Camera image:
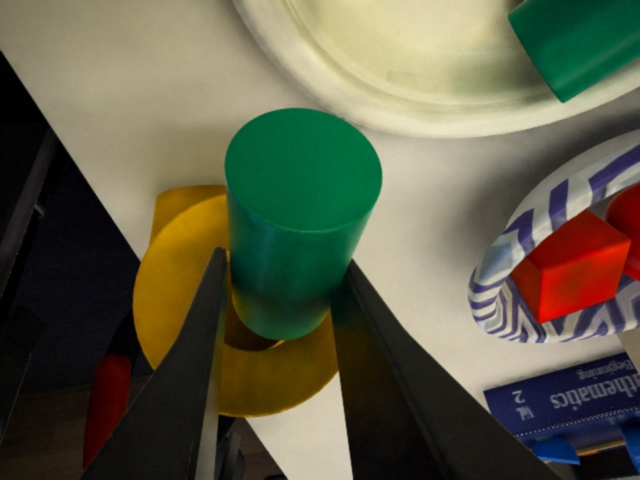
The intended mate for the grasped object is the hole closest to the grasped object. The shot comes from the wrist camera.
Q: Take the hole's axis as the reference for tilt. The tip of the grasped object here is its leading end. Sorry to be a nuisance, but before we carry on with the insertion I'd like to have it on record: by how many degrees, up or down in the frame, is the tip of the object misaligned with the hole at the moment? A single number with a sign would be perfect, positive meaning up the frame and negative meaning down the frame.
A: -13°

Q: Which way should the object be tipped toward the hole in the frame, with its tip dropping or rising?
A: rising

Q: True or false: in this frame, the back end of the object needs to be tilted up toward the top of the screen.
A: False

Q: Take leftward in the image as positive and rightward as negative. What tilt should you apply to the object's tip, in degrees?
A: 7°

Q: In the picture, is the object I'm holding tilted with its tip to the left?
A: No

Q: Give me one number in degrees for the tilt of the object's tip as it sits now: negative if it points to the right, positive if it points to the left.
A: -7°

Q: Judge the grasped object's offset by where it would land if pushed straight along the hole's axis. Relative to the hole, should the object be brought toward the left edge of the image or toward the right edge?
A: It should be brought toward the left edge.

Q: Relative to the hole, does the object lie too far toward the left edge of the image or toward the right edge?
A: It lies too far toward the right edge.

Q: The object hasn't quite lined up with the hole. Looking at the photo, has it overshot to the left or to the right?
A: It has overshot to the right.

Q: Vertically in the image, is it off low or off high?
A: High

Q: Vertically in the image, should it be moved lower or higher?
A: Lower

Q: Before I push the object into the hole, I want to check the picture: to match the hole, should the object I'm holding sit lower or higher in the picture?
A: lower
